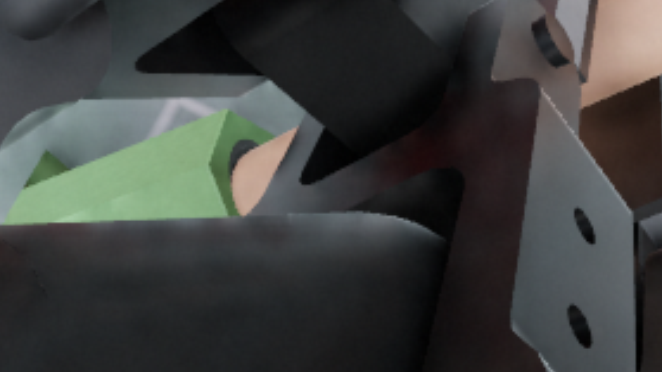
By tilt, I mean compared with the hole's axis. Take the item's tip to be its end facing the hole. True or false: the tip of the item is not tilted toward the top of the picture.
True
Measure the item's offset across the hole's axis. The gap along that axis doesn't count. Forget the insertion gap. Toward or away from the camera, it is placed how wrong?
Too much toward the camera
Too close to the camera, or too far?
Too close.
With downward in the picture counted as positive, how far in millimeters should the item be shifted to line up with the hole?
-2 mm
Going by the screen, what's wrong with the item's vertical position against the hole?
It's low
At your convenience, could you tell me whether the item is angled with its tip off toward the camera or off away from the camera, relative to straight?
Away
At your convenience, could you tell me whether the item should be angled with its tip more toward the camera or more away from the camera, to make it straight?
Toward
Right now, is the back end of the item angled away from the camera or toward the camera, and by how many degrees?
Toward the camera, 13 degrees
